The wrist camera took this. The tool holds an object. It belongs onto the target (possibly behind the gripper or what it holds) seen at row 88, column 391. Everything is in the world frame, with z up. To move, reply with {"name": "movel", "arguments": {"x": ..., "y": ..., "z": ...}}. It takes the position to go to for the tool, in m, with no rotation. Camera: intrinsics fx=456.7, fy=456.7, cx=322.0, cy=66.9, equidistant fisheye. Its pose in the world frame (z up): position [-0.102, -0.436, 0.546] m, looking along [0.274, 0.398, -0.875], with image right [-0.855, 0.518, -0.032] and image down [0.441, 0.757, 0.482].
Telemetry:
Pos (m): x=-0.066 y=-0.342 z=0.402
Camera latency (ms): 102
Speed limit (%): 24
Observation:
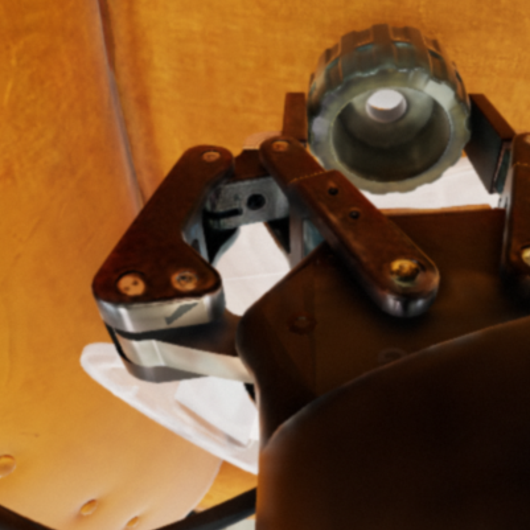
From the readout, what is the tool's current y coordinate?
-0.342 m
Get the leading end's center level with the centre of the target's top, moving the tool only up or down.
{"name": "movel", "arguments": {"x": -0.066, "y": -0.342, "z": 0.396}}
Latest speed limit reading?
24%
